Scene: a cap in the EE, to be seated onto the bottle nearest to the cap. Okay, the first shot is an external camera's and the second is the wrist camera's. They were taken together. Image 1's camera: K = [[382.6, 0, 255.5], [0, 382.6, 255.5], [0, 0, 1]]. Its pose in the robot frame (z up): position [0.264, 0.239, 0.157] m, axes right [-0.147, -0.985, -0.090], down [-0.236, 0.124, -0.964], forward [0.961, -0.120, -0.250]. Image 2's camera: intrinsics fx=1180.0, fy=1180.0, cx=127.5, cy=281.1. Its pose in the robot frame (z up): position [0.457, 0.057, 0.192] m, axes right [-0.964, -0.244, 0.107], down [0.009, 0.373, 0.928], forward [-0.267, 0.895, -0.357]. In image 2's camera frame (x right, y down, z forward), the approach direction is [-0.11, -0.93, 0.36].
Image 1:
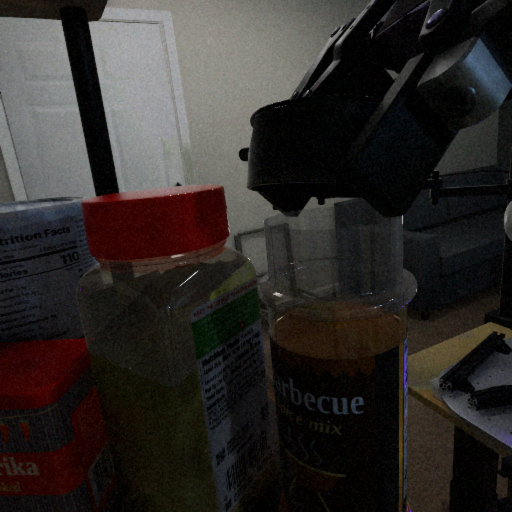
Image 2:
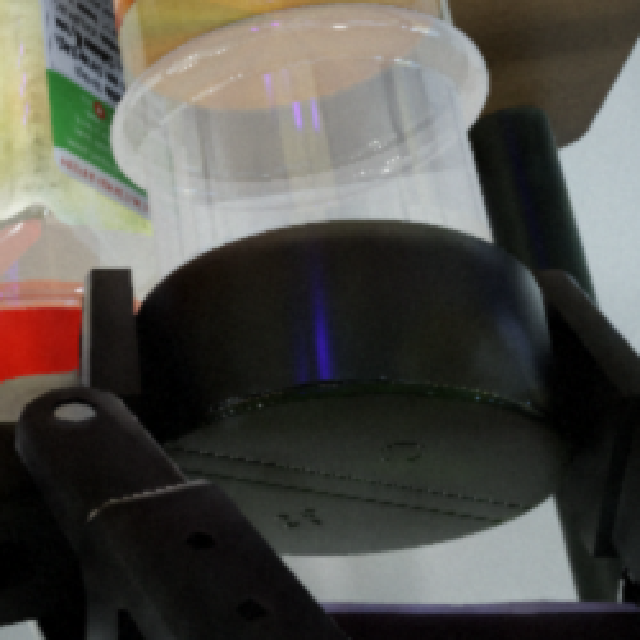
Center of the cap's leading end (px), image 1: (328, 191)
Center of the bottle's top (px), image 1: (333, 274)
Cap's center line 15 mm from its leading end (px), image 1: (331, 145)
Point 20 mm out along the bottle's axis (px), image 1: (331, 218)
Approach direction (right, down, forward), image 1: [0.09, 0.96, 0.25]
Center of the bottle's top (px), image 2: (301, 141)
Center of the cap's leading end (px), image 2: (332, 331)
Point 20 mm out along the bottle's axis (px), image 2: (324, 269)
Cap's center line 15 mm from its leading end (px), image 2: (342, 432)
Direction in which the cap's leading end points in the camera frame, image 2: [0.00, -0.85, 0.52]
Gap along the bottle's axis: 29 mm
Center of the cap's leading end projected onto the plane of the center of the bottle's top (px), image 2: (298, 142)
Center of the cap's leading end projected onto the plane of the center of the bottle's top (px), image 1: (332, 274)
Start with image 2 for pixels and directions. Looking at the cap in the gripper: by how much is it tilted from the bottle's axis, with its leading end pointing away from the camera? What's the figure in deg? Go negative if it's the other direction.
11.6
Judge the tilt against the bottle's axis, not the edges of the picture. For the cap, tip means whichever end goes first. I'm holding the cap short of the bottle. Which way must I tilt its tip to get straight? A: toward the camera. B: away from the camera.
A
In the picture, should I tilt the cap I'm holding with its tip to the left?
Yes
